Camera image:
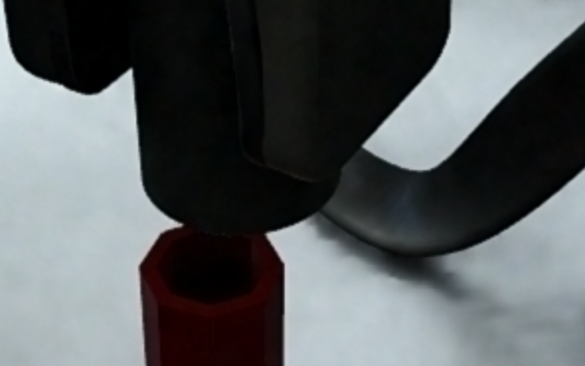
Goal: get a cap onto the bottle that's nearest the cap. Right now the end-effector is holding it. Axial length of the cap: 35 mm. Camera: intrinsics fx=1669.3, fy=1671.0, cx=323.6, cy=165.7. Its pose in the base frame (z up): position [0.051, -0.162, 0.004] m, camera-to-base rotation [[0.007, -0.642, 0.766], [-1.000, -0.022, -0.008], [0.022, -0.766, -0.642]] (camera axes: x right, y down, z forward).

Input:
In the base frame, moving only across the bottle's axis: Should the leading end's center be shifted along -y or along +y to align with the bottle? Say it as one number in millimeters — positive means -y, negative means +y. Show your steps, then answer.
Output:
Move right ≈ -2.7 mm, along [0.07, -1.00, 0.00]
Move to the far side ≈ -0.6 mm, along [1.00, 0.07, 0.00]
y: -2.7 × -1.0 + -0.6 × 0.07 = 2.7 mm
Final answer: -2.7
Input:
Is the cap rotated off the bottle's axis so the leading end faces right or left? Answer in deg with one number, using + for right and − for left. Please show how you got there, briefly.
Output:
Leading end at [241, 172]
10 mm back along its center line: [238, 76]
If it were straight, that would be at [240, 77]
The difference has a component of 2.1 px left
At about 12.42 px/mm, that's 2.1 / 12.42 = 0.2 mm
Its upper end leans asin(0.2 / 10) = 1° that way, so its leading end points right
Final answer: 1
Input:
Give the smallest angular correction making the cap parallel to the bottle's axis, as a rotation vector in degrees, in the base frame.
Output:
[1, -1, 0]
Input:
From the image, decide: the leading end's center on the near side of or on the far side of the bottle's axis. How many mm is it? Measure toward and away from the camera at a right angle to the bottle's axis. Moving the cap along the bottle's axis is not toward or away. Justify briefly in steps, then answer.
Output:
Leading end at [241, 172], bottle at [211, 265]
Gap along the axis ≈ 10.2 mm
Pushed straight on, it lands at [242, 260]
Its miss has a component of 5.1 px to the far side
Scale that way ≈ 7.8 px/mm
Offset = 5.1 / 7.8 = 0.7 mm
Final answer: 0.7 mm to the far side
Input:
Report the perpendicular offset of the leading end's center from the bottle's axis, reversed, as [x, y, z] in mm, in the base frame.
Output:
[-0.8, 2.7, 0.0]
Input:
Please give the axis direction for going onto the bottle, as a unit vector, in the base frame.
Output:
[0.00, 0.00, -1.00]
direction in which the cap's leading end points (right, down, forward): [0.00, 0.78, 0.63]
